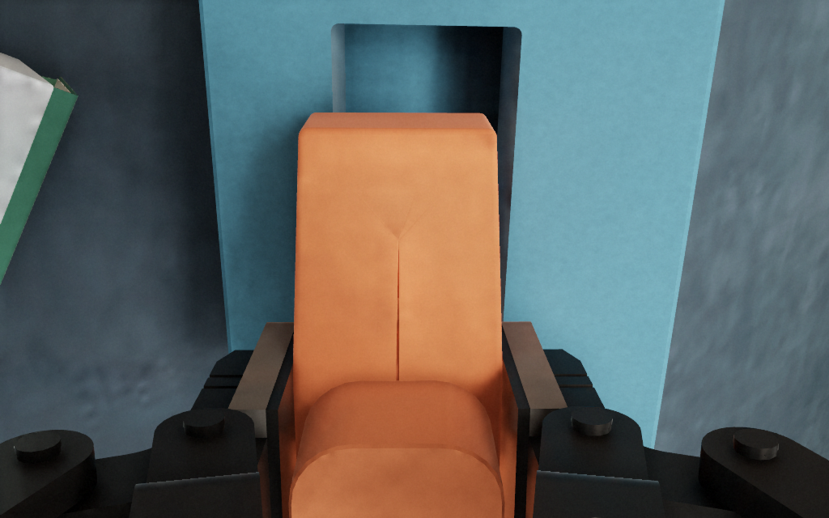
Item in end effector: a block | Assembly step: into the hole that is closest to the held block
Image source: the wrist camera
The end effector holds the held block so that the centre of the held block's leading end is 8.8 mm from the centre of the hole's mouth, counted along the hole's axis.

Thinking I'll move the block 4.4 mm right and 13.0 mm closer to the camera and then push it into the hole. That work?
No. Swing the block's rear end 8° farther from the camera, pivoting on its leading end. Then make that move, and guide it straight in.
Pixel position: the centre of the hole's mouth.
(422, 202)
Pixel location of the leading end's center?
(398, 285)
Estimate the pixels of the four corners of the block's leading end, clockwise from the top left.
(309, 111), (487, 111), (479, 439), (319, 440)
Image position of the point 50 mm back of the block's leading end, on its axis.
(396, 406)
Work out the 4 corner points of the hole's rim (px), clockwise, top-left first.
(330, 23), (522, 26), (501, 353), (338, 351)
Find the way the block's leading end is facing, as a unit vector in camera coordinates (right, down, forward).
[-0.01, -0.29, 0.96]
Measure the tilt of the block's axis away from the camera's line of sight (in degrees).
19°
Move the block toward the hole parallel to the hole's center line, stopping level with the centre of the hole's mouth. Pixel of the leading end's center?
(399, 264)
